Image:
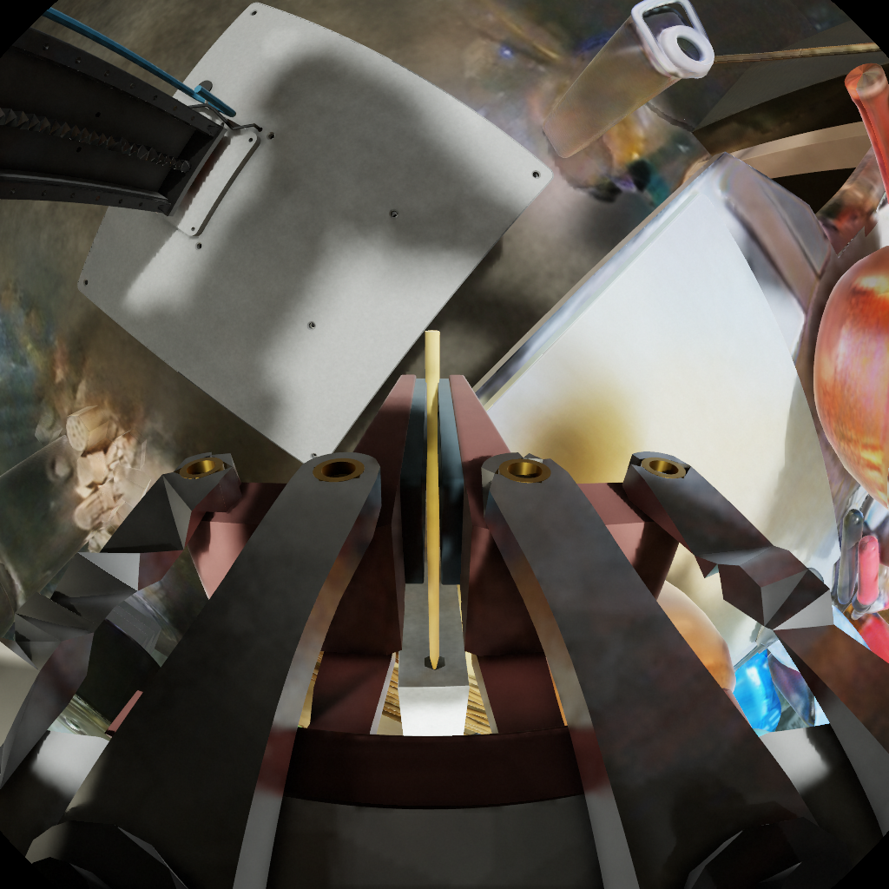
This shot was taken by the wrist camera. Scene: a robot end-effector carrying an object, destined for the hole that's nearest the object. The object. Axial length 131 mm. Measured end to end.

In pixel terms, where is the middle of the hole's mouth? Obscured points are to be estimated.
(434, 662)

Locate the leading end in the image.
(434, 667)

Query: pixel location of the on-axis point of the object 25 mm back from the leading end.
(434, 629)

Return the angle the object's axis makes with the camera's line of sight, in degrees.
36.1°

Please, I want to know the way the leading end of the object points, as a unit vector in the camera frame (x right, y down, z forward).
[-0.01, 0.92, 0.38]

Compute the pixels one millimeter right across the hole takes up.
2.3

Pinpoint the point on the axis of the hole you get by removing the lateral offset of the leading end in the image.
(434, 658)

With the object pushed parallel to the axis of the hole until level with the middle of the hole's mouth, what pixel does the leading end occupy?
(434, 671)

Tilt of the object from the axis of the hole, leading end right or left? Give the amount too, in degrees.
right, 0.7°

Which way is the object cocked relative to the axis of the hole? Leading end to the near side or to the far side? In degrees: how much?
near side, 0.4°

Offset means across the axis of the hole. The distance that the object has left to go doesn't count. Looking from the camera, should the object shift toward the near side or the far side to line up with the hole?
Far side

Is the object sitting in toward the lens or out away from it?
in
